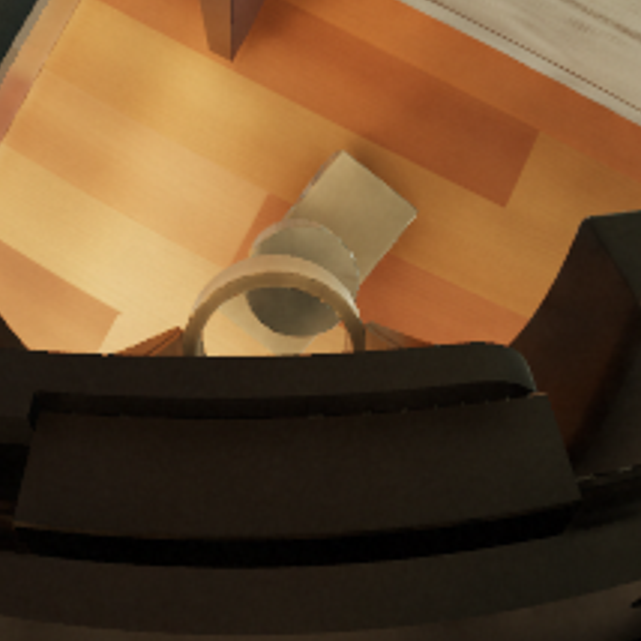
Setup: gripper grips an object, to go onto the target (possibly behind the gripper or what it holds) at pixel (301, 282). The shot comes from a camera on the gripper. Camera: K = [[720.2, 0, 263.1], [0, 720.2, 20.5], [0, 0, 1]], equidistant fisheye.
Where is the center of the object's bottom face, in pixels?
(274, 336)
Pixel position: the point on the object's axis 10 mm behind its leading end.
(274, 351)
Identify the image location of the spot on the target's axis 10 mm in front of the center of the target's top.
(303, 288)
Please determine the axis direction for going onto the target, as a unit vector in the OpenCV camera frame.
[0.00, 0.21, 0.98]
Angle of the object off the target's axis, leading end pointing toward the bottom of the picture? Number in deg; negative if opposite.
-7.2
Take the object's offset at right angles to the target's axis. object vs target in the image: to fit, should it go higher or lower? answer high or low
high
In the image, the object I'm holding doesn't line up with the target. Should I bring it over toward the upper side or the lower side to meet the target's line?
upper
